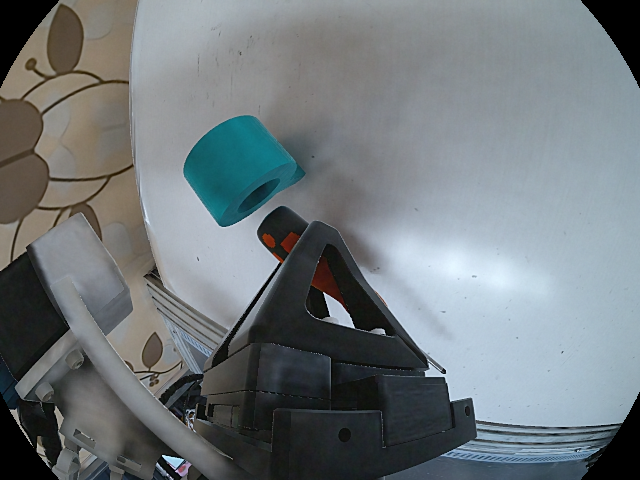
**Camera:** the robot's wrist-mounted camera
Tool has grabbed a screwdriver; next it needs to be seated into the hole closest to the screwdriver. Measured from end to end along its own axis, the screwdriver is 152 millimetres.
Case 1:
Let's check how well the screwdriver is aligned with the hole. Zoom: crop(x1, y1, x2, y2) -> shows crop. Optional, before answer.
crop(190, 130, 380, 320)
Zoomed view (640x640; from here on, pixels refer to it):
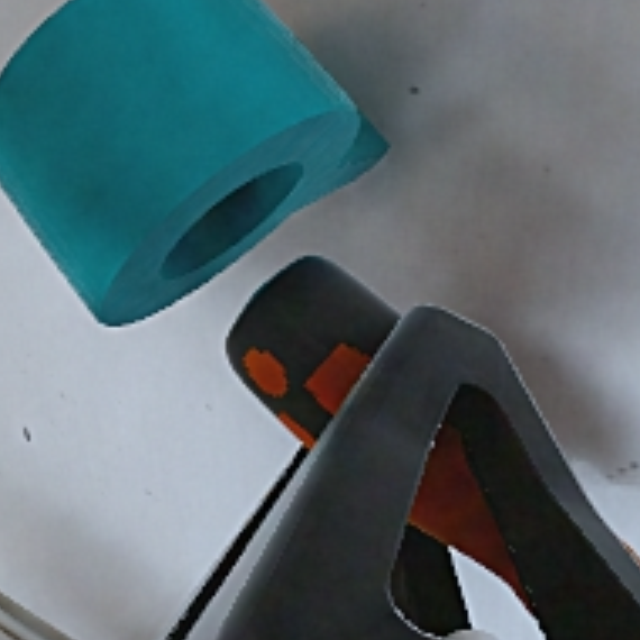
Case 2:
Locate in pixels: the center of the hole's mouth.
(232, 221)
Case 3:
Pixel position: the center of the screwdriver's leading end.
(259, 292)
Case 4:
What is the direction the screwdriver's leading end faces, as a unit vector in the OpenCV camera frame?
[-0.74, -0.67, -0.06]
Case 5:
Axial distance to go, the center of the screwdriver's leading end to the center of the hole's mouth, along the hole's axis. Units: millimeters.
9 mm
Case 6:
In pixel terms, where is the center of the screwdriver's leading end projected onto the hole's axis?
(269, 267)
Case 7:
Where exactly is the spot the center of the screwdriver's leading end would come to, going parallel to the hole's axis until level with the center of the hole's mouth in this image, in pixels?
(225, 250)
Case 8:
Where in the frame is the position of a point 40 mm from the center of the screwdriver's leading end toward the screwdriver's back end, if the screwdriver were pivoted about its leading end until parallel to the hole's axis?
(425, 494)
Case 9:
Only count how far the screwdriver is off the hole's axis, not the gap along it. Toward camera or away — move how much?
11 mm toward the camera.
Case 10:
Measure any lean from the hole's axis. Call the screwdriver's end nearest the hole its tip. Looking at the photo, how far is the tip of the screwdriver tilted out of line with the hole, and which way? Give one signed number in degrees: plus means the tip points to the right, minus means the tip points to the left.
-8°
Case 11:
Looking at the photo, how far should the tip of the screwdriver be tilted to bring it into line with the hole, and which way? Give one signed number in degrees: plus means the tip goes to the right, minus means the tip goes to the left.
8°
